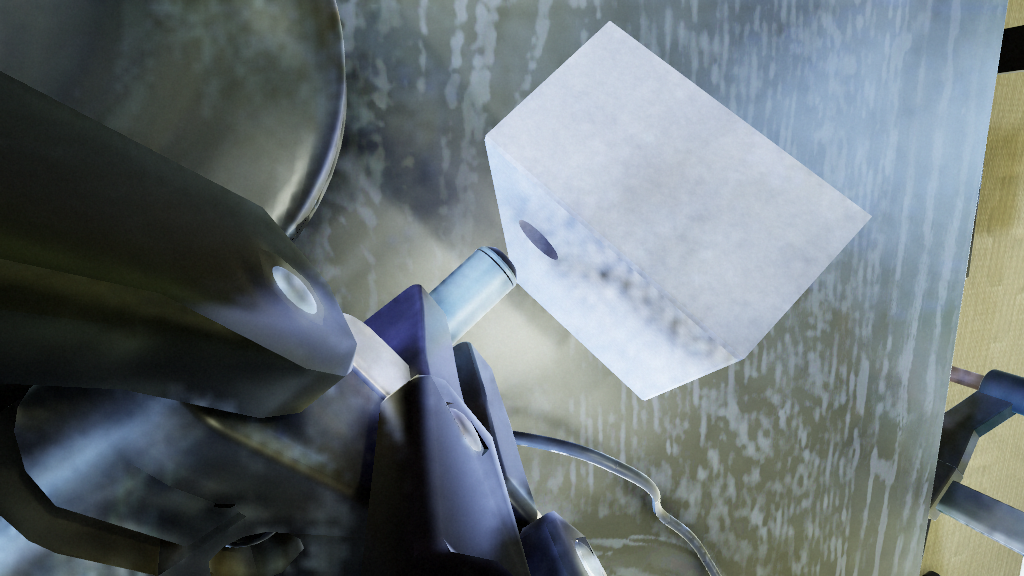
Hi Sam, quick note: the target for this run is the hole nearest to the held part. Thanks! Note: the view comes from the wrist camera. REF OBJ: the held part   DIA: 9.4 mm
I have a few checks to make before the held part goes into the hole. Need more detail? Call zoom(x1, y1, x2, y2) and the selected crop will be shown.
zoom(400, 160, 580, 340)
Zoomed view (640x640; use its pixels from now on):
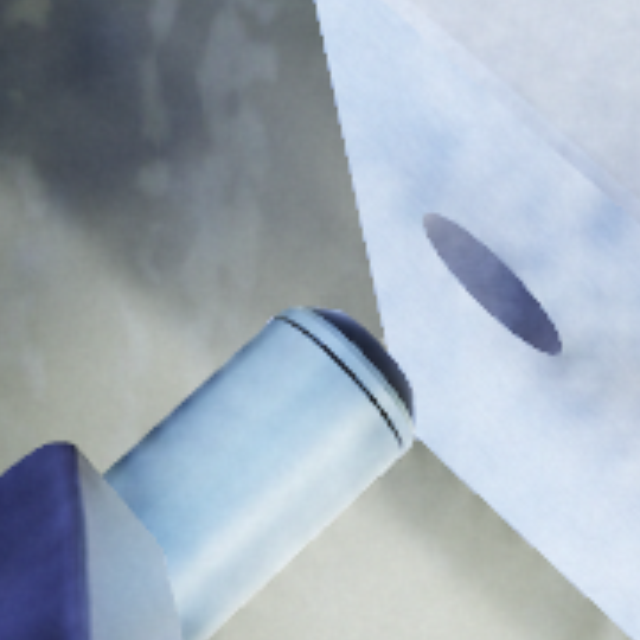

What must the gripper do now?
Swing the held part's back end 3.4 degrees away from the camera, pivoting on its leading end. Move the held part 1.7 mm down in the image and 4.3 mm away from the camera. Then guide it straight in.
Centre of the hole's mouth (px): (491, 284)
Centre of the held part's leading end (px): (377, 349)
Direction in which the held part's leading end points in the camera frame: [0.71, -0.67, 0.21]
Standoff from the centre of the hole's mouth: 7.5 mm
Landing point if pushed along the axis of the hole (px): (482, 246)
